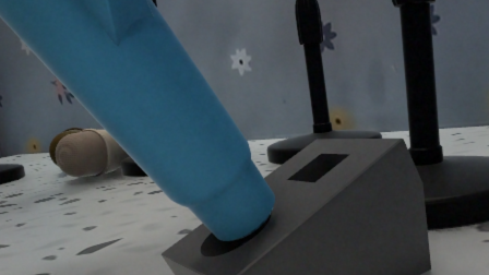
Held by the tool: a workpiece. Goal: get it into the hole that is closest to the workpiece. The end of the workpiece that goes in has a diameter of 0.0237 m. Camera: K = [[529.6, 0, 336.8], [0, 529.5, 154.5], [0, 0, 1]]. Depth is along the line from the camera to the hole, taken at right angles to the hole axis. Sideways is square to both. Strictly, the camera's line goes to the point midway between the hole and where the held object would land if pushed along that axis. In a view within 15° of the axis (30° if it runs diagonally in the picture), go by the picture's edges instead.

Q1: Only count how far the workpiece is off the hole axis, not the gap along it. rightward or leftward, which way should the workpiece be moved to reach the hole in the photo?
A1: leftward

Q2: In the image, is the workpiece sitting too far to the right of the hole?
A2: Yes

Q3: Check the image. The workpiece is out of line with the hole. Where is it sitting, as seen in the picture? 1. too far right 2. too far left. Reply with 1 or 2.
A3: 1

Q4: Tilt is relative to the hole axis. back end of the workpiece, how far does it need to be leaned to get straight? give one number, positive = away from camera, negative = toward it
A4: +9°

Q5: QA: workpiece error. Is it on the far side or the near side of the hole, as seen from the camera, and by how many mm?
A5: Near side, 3.9 mm

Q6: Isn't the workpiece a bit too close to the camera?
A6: Yes

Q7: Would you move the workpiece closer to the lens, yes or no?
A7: No

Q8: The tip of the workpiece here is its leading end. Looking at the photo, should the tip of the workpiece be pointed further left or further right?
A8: It should be pointed further left.

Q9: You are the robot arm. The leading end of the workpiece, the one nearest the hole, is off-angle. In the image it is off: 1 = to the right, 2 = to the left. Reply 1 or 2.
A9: 1

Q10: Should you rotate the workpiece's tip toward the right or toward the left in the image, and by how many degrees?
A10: Toward the left, 7°
